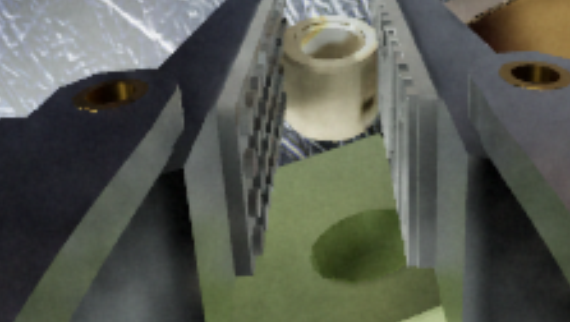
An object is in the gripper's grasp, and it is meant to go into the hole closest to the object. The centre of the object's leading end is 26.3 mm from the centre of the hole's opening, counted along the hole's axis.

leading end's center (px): (331, 109)
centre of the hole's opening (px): (367, 242)
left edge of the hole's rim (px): (309, 259)
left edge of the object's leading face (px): (283, 116)
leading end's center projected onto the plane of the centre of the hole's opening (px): (364, 228)
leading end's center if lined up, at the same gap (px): (333, 117)

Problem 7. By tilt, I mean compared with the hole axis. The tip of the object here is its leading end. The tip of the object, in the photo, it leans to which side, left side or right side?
left

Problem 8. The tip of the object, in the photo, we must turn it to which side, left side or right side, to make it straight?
right

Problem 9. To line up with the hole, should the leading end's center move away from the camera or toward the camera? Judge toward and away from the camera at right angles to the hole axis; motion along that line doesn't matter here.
toward

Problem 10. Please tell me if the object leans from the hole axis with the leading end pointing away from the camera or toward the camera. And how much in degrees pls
22 deg away

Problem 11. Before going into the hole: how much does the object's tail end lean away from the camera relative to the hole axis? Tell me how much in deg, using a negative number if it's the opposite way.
-22
